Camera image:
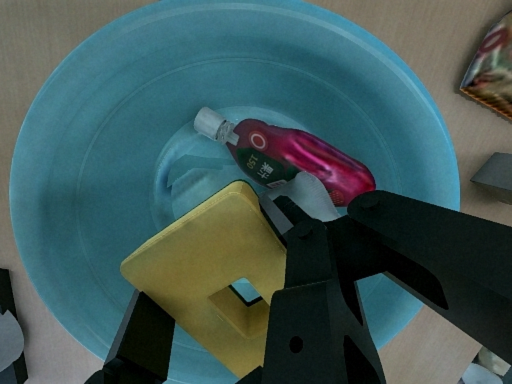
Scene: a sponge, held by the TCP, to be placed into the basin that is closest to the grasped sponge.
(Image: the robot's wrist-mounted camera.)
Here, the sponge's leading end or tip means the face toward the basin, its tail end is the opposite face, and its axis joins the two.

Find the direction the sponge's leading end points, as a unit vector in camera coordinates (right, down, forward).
[-0.03, -0.32, 0.95]

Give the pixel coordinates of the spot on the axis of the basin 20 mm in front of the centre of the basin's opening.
(241, 274)

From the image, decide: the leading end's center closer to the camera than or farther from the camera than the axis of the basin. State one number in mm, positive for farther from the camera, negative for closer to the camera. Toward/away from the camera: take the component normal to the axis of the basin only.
10.7

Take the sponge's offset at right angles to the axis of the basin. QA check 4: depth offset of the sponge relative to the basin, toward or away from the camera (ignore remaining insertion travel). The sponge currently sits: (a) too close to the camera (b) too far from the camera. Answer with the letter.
b

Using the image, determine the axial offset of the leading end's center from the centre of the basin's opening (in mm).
6.0 mm

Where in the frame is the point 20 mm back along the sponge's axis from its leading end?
(245, 301)

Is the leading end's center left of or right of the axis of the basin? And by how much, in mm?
right, 2.2 mm

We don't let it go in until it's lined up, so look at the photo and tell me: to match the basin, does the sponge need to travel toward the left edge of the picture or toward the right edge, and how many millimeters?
Toward the left edge, 2.2 mm

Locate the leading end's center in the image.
(245, 273)

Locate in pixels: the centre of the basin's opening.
(242, 251)

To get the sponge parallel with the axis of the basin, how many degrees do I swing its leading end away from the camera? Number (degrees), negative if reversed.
1

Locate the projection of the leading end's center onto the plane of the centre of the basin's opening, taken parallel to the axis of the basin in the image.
(245, 266)
